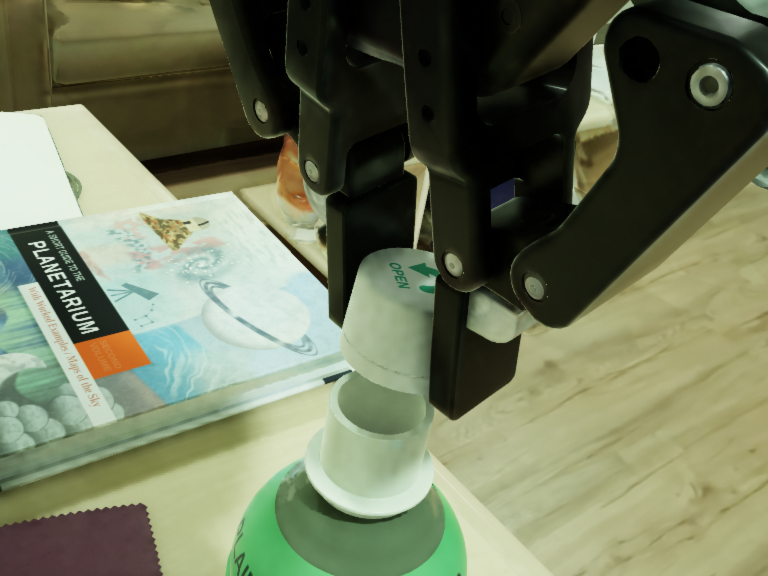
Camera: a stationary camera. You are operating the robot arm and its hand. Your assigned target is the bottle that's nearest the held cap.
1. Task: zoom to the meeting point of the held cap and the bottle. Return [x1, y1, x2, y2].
[250, 210, 540, 500]
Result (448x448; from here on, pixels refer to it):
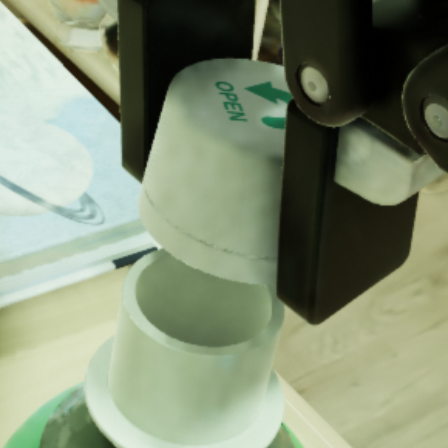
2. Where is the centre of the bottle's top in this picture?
(204, 296)
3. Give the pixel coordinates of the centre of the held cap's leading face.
(237, 223)
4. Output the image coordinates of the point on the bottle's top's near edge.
(191, 353)
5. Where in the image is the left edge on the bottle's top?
(122, 279)
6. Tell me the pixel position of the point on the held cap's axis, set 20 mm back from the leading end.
(268, 109)
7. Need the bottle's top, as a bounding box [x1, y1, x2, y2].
[122, 242, 285, 356]
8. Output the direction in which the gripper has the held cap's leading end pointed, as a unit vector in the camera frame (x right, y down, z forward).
[-0.22, 0.86, 0.47]
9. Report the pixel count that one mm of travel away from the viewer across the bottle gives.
4.4
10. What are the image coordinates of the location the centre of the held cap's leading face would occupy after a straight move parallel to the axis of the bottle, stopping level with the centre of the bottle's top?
(225, 278)
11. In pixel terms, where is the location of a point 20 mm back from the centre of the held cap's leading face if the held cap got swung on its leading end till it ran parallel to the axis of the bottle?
(260, 114)
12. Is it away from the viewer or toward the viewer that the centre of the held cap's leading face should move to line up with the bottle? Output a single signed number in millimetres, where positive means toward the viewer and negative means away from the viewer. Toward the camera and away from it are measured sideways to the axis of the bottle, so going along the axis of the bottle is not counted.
5.2
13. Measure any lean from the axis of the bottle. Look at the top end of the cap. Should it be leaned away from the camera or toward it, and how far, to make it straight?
Toward the camera, 5.6 degrees
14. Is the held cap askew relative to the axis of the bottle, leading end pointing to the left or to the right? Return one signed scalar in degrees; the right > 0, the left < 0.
-3.0
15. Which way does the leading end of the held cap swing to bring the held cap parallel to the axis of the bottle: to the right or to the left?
Right
